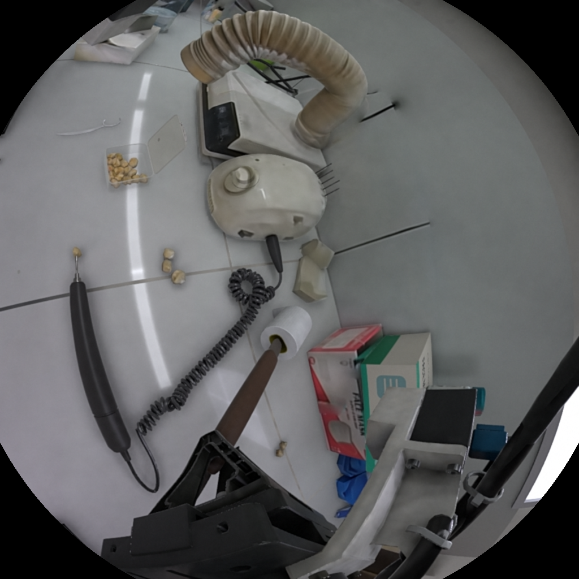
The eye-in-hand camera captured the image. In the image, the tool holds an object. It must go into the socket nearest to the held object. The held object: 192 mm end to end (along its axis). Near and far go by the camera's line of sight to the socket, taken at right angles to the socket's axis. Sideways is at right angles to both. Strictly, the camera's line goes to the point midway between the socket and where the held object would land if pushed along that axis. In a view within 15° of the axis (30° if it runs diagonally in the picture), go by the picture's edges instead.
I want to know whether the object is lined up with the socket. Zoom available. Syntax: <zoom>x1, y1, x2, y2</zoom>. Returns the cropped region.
<zoom>230, 290, 330, 390</zoom>
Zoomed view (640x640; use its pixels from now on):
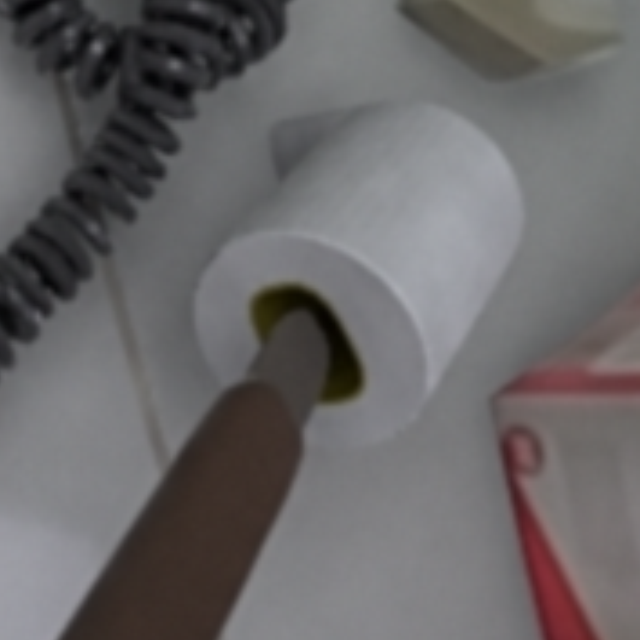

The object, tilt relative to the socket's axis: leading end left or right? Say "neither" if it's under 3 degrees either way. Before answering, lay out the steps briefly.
Leading end at [316, 328]
50 mm back along its center line: [204, 528]
If it were straight, that would be at [171, 514]
The difference has a component of 34.3 px right
At about 7.24 px/mm, that's 34.3 / 7.24 = 4.7 mm
Its tail end leans asin(4.7 / 50) = 5° that way, so its leading end points left
=> left

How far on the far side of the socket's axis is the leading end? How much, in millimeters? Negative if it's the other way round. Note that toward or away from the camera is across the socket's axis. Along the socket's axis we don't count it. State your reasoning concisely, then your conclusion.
Leading end at [316, 328], socket at [307, 345]
Gap along the axis ≈ 2.3 mm
Pushed straight in, it lands at [321, 321]
Its miss has a component of 27.9 px to the near side
Scale that way ≈ 4.43 px/mm
Offset = 27.9 / 4.43 = 6.3 mm
=> -6.3
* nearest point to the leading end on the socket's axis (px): [301, 352]
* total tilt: 6 degrees
